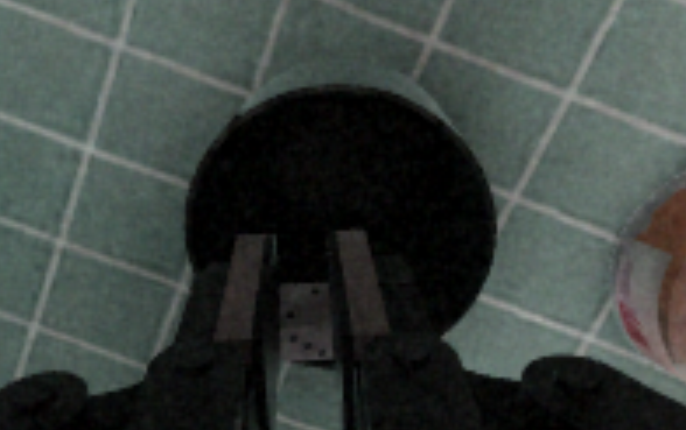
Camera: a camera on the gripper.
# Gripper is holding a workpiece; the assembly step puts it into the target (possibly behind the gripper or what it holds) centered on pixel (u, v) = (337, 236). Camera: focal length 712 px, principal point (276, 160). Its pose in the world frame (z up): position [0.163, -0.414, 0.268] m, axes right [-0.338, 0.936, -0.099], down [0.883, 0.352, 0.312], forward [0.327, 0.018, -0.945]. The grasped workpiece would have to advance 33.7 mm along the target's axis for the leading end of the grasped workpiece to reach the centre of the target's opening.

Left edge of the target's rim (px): (190, 223)
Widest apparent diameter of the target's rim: 297 px
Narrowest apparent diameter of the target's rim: 270 px
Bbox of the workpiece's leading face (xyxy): [273, 277, 336, 318]
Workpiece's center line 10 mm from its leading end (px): (307, 340)
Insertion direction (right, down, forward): [0.10, -0.31, 0.94]
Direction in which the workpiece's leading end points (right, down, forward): [0.00, -0.64, 0.77]
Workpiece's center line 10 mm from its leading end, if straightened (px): (302, 325)
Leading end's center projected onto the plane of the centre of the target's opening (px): (313, 230)

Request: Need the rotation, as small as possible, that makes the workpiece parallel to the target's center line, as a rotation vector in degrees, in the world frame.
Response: [13, -18, 0]

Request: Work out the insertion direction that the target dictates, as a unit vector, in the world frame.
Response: [0.00, 0.00, -1.00]

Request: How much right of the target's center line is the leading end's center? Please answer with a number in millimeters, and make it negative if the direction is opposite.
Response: -5.7

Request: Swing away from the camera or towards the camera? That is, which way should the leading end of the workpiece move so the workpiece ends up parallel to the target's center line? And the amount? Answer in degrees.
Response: 21 degrees away

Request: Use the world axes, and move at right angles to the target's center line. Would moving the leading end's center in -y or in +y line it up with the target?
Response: +y

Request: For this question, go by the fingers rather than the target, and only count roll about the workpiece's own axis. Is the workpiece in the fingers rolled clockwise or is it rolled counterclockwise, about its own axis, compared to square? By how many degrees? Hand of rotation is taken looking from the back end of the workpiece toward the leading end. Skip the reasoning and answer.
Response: 4 degrees counterclockwise

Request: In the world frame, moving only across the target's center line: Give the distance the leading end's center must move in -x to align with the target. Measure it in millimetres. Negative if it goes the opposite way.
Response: 0.7

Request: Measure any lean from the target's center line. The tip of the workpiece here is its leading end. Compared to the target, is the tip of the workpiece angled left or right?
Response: Left.

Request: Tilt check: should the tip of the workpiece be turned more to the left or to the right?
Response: right
